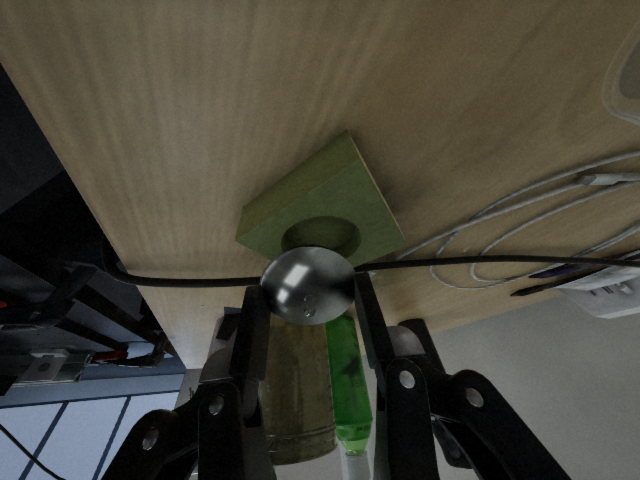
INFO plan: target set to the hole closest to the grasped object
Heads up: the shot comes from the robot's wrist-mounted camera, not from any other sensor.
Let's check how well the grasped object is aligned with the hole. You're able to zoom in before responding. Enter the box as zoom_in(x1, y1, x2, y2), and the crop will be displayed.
zoom_in(200, 180, 390, 370)
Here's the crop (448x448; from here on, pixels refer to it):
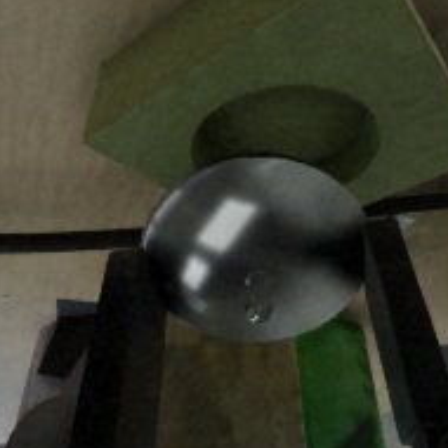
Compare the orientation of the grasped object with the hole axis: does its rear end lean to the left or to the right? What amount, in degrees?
0°
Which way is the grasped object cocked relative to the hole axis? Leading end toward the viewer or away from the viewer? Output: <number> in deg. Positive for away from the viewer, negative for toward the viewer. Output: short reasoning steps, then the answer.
If it were straight, the grasped object would be seen about 63° from end-on
It's seen about 38° from end-on
Its rear end leans 63 - 38 = 25° toward the viewer, so its leading end points away from the viewer
Answer: 25
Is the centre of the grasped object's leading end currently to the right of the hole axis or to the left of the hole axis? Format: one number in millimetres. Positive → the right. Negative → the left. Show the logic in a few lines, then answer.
Leading end at (257, 237), hole at (286, 153)
Gap along the axis ≈ 29.4 mm
Pushed straight in, it lands at (252, 141)
Its miss has a component of 33.2 px to the left
Scale that way ≈ 3.52 px/mm
Offset = 33.2 / 3.52 = 9.4 mm
Answer: -9.4
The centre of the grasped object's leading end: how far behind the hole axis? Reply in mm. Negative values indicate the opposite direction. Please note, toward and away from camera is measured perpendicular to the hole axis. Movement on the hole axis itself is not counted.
-7.2
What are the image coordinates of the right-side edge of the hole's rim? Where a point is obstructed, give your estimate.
(379, 145)
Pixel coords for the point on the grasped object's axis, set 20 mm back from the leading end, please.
(258, 302)
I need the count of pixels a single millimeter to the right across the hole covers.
3.4
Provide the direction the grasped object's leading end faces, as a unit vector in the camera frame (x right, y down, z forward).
[-0.06, -0.43, 0.90]
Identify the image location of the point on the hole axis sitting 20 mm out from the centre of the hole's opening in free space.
(293, 214)
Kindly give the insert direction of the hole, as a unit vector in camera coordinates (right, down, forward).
[-0.09, -0.78, 0.63]
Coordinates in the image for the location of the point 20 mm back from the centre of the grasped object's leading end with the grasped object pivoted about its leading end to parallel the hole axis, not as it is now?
(263, 326)
